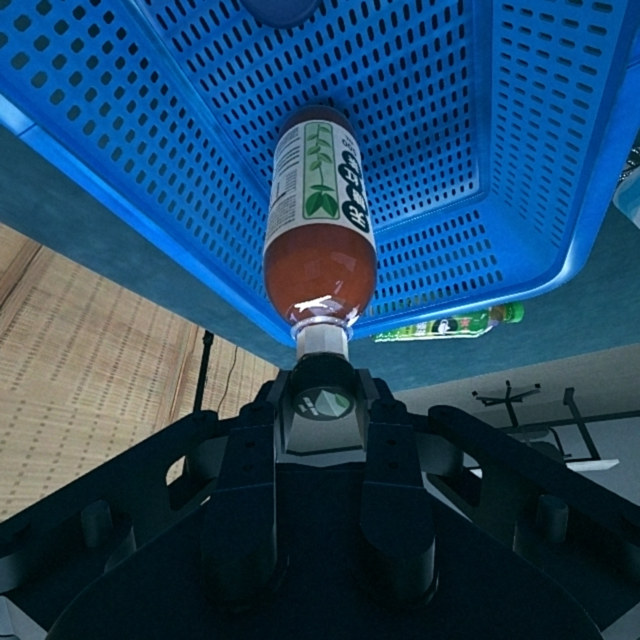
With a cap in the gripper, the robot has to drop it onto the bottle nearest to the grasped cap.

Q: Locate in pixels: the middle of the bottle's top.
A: (322, 362)

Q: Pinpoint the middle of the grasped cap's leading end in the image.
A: (323, 374)

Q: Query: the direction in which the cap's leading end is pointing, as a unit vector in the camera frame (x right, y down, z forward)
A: [-0.01, -0.68, 0.74]

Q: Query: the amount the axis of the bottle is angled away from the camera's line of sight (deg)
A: 66 degrees

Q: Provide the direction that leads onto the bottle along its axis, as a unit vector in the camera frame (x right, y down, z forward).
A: [-0.02, -0.85, 0.53]

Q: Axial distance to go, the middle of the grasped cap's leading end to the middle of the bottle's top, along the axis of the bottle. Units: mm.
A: 5.3 mm

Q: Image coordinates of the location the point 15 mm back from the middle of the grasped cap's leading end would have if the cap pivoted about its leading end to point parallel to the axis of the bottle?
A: (324, 405)

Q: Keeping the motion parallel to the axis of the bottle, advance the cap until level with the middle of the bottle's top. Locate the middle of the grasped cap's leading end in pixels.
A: (323, 364)

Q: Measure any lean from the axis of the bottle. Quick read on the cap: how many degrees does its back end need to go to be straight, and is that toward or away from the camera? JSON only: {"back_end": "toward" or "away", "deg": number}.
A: {"back_end": "away", "deg": 16}

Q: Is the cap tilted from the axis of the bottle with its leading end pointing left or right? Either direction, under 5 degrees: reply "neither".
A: neither
